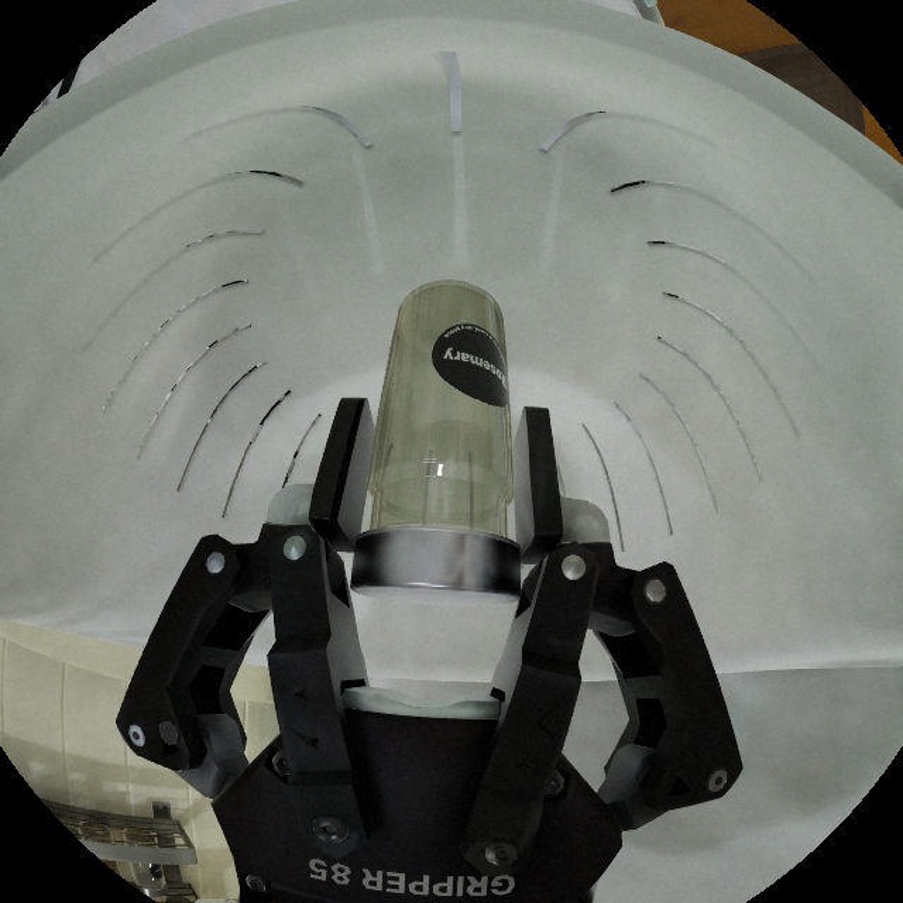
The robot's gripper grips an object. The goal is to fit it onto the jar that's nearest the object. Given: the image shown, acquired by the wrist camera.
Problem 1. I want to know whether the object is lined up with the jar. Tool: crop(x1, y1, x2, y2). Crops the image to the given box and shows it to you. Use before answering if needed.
crop(290, 420, 560, 690)
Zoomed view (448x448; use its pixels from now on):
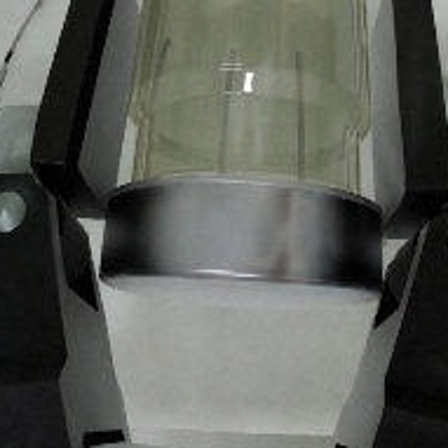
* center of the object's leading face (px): (244, 213)
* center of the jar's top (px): (245, 203)
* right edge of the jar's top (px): (360, 208)
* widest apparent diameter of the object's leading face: 278 px
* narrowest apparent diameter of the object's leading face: 66 px
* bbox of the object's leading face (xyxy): [106, 172, 384, 240]
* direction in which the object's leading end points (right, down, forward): [0.04, -0.88, 0.48]
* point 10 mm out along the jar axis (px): (242, 262)
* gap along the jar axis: 2.3 mm
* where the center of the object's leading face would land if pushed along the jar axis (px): (245, 200)
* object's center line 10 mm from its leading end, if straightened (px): (241, 274)
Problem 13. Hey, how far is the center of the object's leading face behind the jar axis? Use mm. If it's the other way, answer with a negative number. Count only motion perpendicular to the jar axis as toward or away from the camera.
-2.1
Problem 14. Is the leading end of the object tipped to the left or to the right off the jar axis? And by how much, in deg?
0°
